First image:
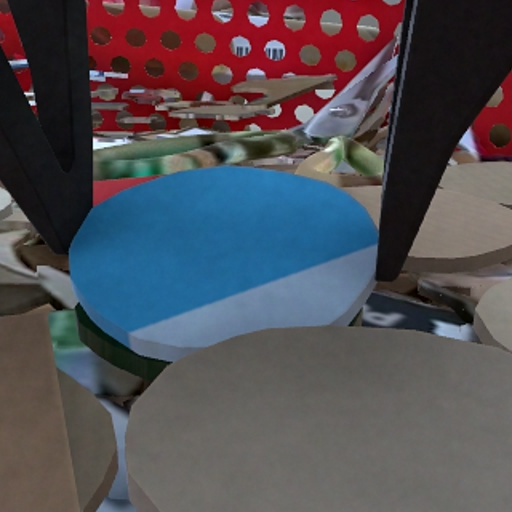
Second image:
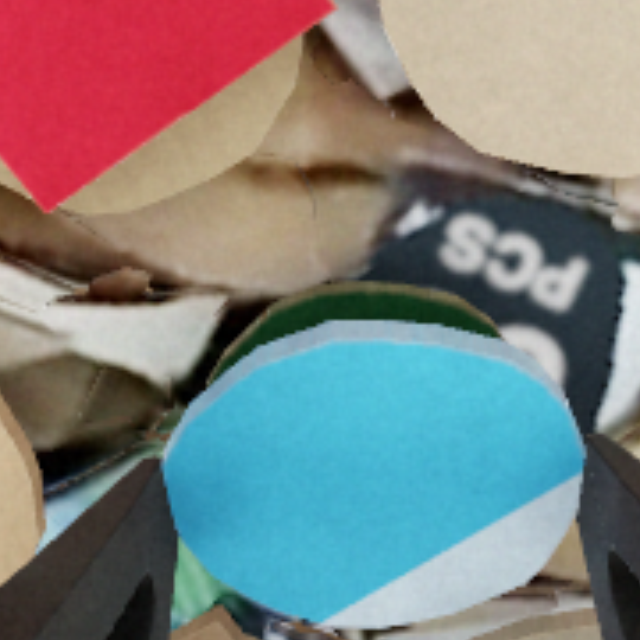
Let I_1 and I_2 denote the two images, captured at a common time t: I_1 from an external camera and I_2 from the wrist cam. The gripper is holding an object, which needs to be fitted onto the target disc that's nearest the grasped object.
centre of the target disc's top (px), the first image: (218, 299)
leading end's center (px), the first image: (220, 257)
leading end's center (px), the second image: (374, 479)
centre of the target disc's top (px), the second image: (372, 454)
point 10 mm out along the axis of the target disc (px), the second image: (375, 491)
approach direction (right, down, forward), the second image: [-0.02, -0.26, 0.96]
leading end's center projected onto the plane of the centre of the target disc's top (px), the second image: (372, 450)
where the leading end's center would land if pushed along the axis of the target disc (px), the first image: (220, 298)

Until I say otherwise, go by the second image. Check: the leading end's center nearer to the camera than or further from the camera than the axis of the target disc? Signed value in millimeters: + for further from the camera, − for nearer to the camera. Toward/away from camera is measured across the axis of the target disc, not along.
-1

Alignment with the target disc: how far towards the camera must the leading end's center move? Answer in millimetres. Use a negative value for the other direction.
-1

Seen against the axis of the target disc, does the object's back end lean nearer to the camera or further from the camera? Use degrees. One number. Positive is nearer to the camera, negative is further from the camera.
-16

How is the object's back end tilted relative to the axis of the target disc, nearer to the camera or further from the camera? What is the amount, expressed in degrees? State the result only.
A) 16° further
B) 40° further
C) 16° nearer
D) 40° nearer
A

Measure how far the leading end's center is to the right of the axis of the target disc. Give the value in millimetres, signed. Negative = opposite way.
0
